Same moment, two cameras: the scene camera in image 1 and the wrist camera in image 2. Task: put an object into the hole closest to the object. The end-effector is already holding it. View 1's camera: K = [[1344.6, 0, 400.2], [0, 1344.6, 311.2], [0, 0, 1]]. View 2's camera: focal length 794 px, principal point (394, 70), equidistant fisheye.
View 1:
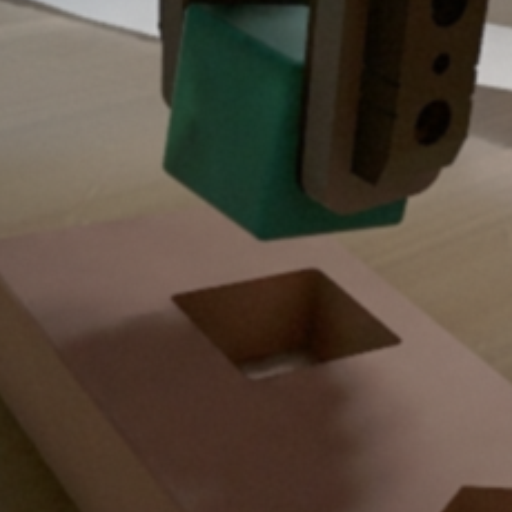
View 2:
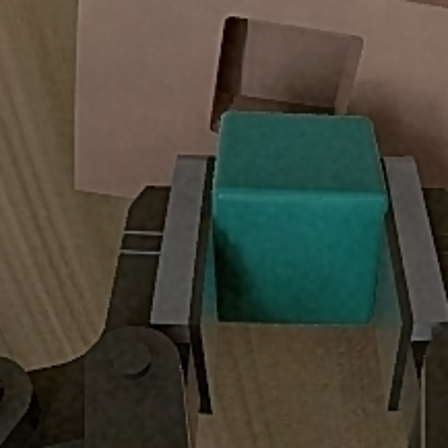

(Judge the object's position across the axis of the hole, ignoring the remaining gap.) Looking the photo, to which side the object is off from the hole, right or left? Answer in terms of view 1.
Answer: Left
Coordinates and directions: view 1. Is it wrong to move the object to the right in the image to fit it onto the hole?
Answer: No
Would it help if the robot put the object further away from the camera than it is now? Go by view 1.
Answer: Yes
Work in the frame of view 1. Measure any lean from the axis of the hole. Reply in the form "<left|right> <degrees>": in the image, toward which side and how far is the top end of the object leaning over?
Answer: right 6
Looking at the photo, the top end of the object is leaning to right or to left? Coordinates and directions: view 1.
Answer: right
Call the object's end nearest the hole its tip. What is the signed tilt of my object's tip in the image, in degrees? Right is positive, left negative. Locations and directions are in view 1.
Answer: -6°
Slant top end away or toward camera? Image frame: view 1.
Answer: toward
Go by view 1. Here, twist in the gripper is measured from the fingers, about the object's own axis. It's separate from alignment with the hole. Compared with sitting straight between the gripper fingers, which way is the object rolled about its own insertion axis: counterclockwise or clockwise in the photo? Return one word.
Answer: clockwise
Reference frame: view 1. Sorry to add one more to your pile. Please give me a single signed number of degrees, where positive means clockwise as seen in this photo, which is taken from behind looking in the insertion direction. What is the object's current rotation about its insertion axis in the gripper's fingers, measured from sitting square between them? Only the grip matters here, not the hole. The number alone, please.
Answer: 2
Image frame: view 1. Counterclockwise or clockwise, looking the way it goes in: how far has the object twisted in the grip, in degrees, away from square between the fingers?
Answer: clockwise, 2 degrees
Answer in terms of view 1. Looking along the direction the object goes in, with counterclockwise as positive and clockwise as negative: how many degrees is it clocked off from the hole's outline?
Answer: 6°
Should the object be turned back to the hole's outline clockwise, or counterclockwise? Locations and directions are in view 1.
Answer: clockwise
